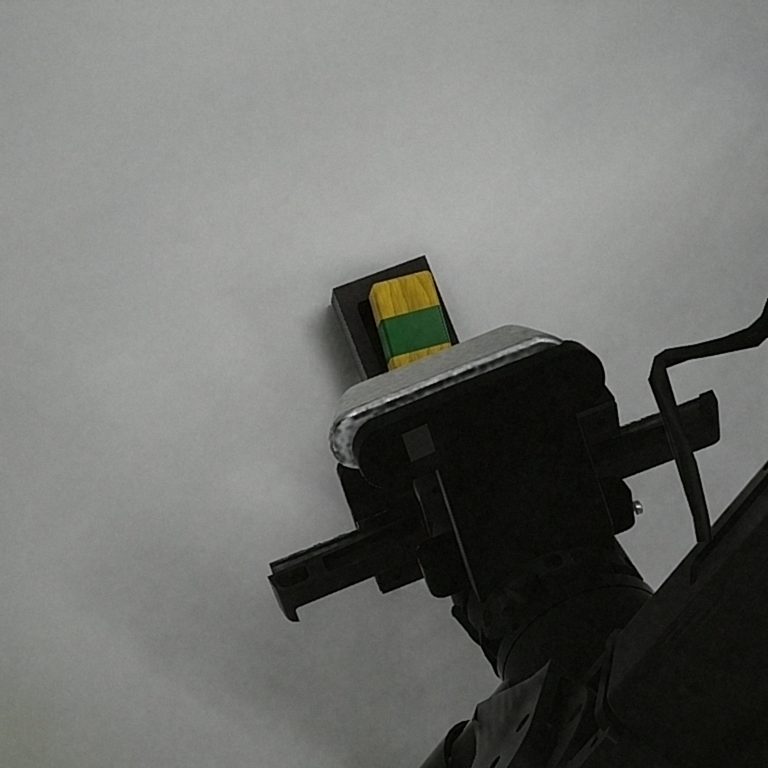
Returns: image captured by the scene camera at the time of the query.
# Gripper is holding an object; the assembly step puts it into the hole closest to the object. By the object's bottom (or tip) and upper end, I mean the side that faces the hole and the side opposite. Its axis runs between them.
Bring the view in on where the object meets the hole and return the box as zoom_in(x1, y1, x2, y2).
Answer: zoom_in(260, 230, 520, 490)
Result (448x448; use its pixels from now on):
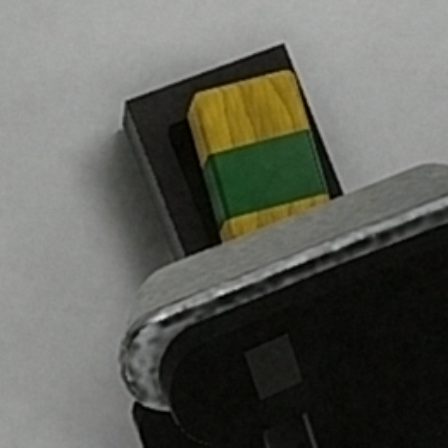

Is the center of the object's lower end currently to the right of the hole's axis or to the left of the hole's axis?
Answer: right

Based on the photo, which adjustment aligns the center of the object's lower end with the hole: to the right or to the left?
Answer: left

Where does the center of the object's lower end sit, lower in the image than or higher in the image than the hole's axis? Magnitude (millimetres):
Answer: 2 mm higher

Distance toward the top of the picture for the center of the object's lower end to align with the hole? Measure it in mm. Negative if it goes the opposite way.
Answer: -2

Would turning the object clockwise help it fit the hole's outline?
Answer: No.

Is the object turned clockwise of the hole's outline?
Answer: Yes.

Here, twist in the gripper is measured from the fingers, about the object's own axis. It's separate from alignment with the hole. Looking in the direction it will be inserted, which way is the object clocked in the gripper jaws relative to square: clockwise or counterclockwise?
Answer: Clockwise

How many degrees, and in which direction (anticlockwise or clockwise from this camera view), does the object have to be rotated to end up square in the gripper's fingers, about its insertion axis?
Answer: 6°, anticlockwise
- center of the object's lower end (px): (259, 188)
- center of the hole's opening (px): (248, 196)
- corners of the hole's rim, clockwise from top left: (164, 126), (262, 90), (332, 267), (233, 305)
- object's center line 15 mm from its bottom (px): (265, 178)
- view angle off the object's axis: 11 degrees
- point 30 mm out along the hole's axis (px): (258, 176)

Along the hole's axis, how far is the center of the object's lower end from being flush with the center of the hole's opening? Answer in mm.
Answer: Can't tell exactly from nearly end-on: about 0 to 12 mm. A side view would help.
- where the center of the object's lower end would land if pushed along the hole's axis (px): (259, 189)
